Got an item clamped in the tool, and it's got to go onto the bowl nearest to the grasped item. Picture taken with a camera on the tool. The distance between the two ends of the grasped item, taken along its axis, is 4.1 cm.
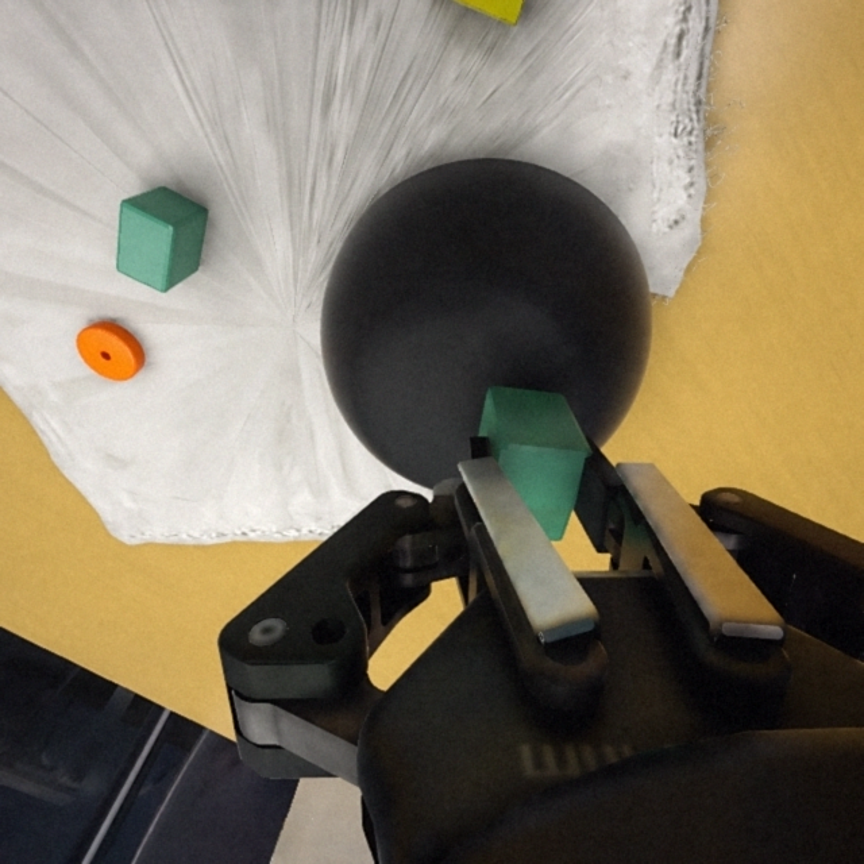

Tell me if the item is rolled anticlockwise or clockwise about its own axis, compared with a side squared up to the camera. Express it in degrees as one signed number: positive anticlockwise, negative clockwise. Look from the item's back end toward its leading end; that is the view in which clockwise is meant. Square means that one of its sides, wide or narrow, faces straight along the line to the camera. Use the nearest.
-25
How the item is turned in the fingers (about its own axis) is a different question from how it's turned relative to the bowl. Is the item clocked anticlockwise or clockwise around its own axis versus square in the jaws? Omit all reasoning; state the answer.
clockwise
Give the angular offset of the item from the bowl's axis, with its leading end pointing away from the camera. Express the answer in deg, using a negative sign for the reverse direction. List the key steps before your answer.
Leading end at (515, 430)
30 mm back along its center line: (528, 475)
If it were straight, that would be at (515, 483)
The difference has a component of 7.4 px nearer to the camera
At about 2.19 px/mm, that's 7.4 / 2.19 = 3.4 mm
Its back end leans asin(3.4 / 30) = 7° that way, so its leading end points further from the camera
So: 7
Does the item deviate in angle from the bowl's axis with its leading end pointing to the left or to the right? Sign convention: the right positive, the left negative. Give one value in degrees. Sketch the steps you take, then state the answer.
Leading end at (515, 430)
30 mm back along its center line: (528, 475)
If it were straight, that would be at (515, 483)
The difference has a component of 12.0 px to the right
At about 2.98 px/mm, that's 12.0 / 2.98 = 4.0 mm
Its back end leans asin(4.0 / 30) = 8° that way, so its leading end points to the left
So: -8
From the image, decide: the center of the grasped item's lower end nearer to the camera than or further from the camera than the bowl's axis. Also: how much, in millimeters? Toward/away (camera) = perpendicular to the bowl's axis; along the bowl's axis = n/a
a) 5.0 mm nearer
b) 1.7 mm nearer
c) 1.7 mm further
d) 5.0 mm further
b
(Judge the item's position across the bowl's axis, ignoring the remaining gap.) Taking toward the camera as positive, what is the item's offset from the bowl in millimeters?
1.7 mm
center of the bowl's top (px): (470, 413)
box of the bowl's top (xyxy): [363, 308, 584, 492]
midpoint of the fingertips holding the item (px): (528, 462)
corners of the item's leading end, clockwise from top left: (488, 383), (563, 392), (540, 473), (472, 466)
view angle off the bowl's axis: 35°
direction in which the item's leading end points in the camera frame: [0.00, -0.51, 0.86]
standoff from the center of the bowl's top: 12.7 mm
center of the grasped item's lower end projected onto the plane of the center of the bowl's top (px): (515, 412)
